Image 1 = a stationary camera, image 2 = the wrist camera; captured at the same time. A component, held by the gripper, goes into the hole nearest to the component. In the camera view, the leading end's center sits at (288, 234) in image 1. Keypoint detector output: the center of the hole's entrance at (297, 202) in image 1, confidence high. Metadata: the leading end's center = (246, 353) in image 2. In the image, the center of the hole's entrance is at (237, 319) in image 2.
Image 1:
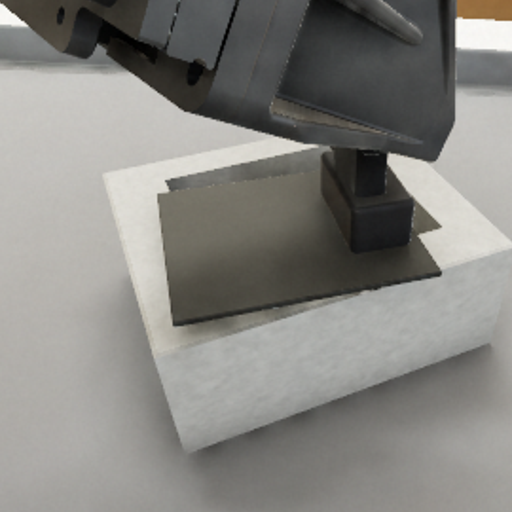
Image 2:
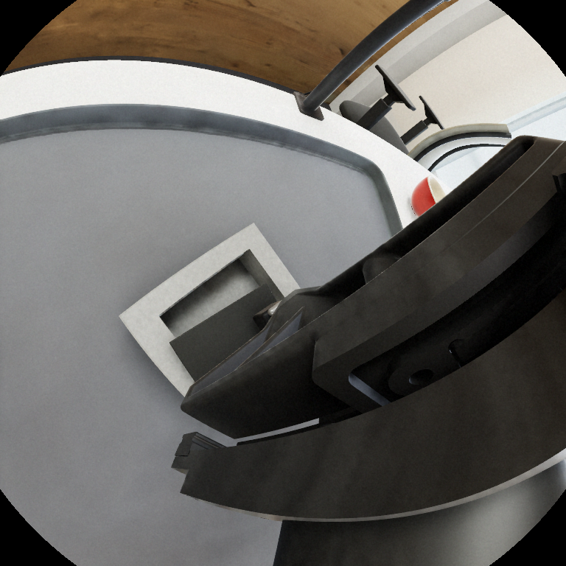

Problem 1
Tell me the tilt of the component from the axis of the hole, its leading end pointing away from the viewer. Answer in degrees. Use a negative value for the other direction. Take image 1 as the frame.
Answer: -1
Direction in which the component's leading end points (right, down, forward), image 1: [-0.02, 0.75, 0.66]
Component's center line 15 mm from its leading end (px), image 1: (286, 190)
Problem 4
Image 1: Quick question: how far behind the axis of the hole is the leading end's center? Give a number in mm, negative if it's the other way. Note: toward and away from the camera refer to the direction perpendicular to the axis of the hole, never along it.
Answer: -20.8
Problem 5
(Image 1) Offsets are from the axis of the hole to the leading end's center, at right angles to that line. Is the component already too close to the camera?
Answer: Yes
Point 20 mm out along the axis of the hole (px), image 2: (249, 316)
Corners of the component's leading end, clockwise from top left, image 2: (168, 342), (265, 283), (309, 358), (228, 426)
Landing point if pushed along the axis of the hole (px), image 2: (244, 352)
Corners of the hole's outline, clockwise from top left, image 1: (164, 179), (357, 138), (443, 227), (212, 293)
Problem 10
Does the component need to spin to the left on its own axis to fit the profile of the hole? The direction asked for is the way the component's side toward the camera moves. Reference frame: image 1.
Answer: No
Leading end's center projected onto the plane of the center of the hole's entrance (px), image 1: (289, 243)
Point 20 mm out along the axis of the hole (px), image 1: (294, 147)
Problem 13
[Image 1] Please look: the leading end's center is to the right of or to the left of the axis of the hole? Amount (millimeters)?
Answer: 3.2 mm left
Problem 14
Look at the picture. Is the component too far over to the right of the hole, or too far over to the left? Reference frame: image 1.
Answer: left
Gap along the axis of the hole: 3.2 mm
